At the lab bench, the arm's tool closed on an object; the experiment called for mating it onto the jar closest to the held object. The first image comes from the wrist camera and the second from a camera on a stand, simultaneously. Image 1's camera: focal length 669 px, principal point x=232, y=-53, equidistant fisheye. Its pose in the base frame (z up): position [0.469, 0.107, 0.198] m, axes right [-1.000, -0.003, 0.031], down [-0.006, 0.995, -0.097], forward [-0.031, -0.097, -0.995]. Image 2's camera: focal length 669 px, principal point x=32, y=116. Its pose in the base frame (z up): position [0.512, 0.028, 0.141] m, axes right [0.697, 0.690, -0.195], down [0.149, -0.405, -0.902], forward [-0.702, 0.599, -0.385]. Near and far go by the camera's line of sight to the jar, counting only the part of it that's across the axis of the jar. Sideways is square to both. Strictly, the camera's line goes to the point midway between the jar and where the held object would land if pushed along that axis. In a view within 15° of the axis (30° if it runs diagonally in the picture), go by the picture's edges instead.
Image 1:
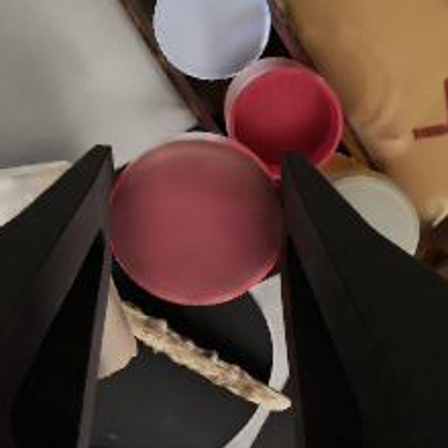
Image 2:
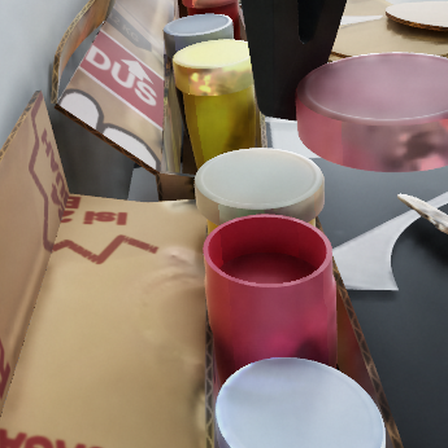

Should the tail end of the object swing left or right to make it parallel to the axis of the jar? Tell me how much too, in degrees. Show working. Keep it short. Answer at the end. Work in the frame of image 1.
Leading end at x=197, y=212
10 mm back along its center line: x=195, y=227
If it were straight, that would be at x=195, y=230
The difference has a component of 0.3 px left
At about 6.01 px/mm, that's 0.3 / 6.01 = 0.0 mm
Its tail end leans asin(0.0 / 10) = 0° that way
So: 0°
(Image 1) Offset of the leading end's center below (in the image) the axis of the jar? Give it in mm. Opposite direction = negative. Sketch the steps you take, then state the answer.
Leading end at x=197, y=212, jar at x=286, y=124
Gap along the axis ≈ 25.1 mm
Pushed straight on, it lands at x=199, y=179
Its miss has a component of 53.9 px down in the image
Scale that way ≈ 4.45 px/mm
Offset = 53.9 / 4.45 = 12.1 mm
So: +12.1
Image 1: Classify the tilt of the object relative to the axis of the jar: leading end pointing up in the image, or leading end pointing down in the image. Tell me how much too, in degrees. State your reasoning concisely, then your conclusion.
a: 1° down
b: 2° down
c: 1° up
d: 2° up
Leading end at x=197, y=212
10 mm back along its center line: x=195, y=227
If it were straight, that would be at x=195, y=230
The difference has a component of 2.3 px up in the image
At about 5.53 px/mm, that's 2.3 / 5.53 = 0.4 mm
Its tail end leans asin(0.4 / 10) = 2° that way, so its leading end points down in the image
So: b
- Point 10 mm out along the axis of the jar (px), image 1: x=292, y=132
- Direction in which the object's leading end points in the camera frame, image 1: [-0.03, 0.14, 0.99]
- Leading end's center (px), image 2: x=387, y=128
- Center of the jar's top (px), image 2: x=265, y=247
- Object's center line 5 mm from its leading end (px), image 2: x=387, y=104
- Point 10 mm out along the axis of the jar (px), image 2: x=262, y=206
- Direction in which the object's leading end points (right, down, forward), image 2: [0.22, 0.88, 0.41]
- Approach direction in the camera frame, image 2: [0.20, 0.90, 0.39]
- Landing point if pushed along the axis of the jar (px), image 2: x=386, y=243
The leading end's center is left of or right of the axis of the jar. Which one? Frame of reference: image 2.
Right
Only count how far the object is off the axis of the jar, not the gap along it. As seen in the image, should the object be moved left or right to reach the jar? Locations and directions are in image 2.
Left
